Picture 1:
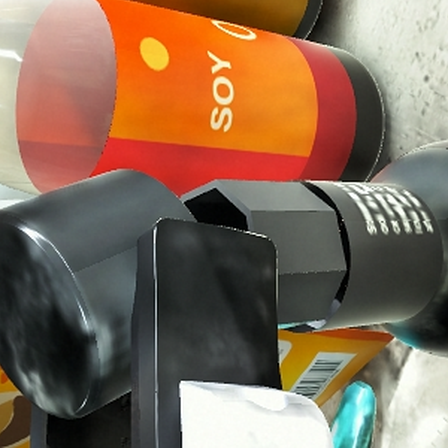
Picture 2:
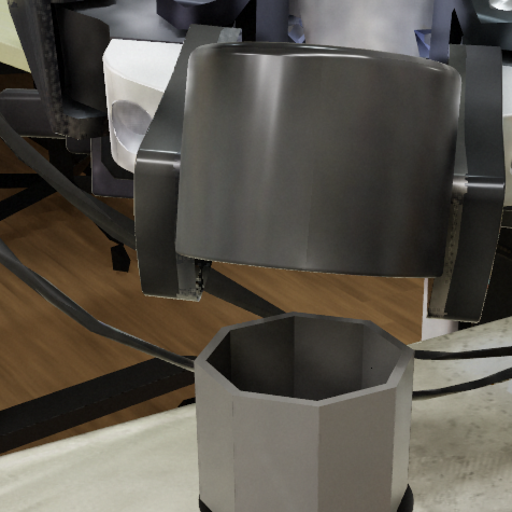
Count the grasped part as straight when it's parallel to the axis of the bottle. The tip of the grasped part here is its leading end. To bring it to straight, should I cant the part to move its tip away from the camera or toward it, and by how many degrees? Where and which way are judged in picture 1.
Tip toward the camera, 4°

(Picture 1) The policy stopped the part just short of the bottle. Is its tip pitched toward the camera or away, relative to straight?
Its tip is pitched away from the camera.

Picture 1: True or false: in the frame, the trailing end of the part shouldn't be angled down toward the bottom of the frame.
True

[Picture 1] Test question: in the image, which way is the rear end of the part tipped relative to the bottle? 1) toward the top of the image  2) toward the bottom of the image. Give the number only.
2

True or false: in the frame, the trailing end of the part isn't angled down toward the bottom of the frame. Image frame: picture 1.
False
